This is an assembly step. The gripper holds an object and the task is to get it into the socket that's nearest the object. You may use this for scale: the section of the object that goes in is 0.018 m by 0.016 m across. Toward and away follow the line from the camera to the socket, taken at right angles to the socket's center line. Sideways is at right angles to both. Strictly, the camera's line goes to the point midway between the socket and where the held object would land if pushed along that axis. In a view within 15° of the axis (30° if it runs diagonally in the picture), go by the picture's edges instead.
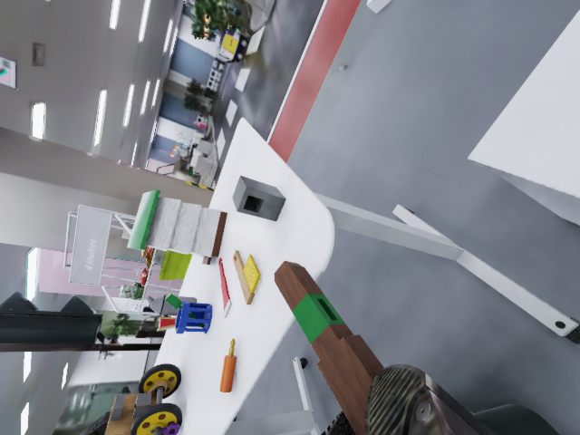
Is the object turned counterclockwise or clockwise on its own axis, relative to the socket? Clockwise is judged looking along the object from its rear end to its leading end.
Clockwise

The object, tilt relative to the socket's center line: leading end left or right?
Left

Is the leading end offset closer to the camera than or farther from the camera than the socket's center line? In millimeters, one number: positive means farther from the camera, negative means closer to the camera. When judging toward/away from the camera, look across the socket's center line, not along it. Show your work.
Leading end at (285, 268), socket at (253, 204)
Gap along the axis ≈ 116.3 mm
Pushed straight in, it lands at (253, 204)
Its miss has a component of 0.2 px closer to the camera
Scale that way ≈ 0.82 px/mm
Offset = 0.2 / 0.82 = 0.2 mm
=> -0.2

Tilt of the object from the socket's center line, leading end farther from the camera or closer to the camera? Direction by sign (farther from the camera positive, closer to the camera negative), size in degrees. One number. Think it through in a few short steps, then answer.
Leading end at (285, 268)
50 mm back along its center line: (327, 331)
If it were straight, that would be at (315, 326)
The difference has a component of 14.2 px farther from the camera
At about 1.09 px/mm, that's 14.2 / 1.09 = 13.0 mm
Its rear end leans asin(13.0 / 50) = 15° that way, so its leading end points closer to the camera
=> -15

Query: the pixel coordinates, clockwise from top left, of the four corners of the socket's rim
(248, 195), (264, 199), (258, 212), (243, 208)

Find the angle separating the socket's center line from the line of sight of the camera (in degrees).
26

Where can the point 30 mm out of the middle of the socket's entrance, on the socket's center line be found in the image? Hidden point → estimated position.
(259, 215)

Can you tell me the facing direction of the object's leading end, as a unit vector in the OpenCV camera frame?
[-0.48, -0.58, 0.66]

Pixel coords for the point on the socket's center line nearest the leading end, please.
(286, 268)
